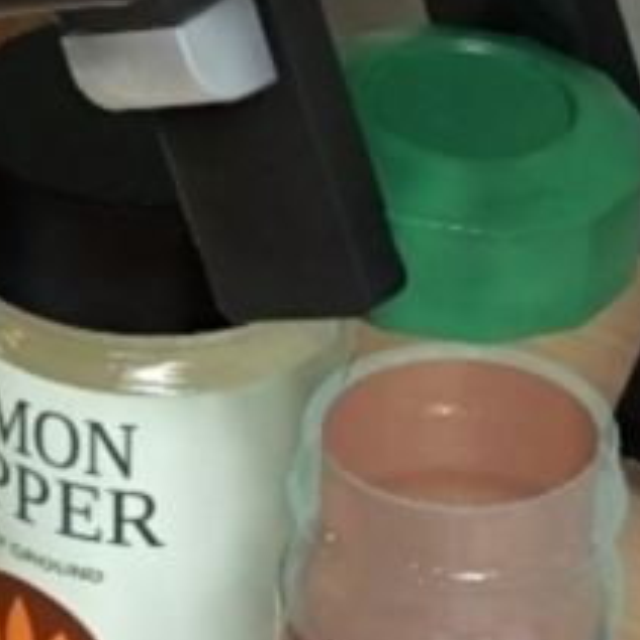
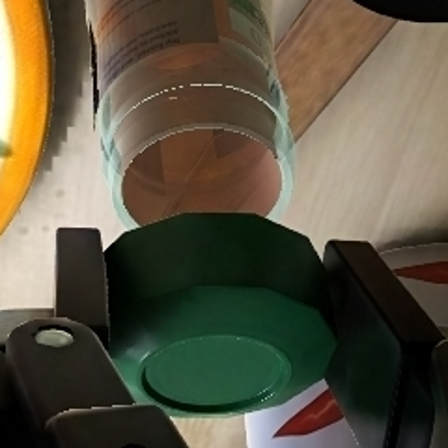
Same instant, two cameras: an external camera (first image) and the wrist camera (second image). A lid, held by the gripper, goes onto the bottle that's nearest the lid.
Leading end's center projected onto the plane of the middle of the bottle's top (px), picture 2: (191, 187)
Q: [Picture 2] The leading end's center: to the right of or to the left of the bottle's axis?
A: Left
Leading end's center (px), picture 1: (449, 234)
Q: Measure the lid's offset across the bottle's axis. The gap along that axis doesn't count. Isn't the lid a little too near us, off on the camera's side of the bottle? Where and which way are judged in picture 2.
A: Yes
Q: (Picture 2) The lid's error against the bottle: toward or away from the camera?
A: Toward
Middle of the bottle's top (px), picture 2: (201, 192)
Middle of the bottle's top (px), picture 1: (460, 425)
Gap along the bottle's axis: 25.2 mm
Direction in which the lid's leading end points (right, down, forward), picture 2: [0.02, -0.74, 0.67]
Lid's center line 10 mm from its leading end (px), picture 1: (460, 156)
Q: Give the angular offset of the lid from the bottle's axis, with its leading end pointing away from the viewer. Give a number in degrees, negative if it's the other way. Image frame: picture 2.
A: -5
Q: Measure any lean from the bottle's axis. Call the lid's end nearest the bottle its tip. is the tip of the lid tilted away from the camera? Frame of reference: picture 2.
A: no
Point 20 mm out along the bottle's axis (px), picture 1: (467, 271)
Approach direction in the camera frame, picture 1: [-0.03, 0.85, 0.53]
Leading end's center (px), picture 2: (203, 287)
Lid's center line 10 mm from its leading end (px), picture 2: (208, 337)
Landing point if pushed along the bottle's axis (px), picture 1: (440, 430)
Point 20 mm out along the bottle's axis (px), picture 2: (211, 269)
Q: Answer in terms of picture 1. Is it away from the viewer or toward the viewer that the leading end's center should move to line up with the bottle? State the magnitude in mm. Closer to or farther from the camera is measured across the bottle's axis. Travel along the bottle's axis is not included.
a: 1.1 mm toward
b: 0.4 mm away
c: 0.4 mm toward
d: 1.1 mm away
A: d
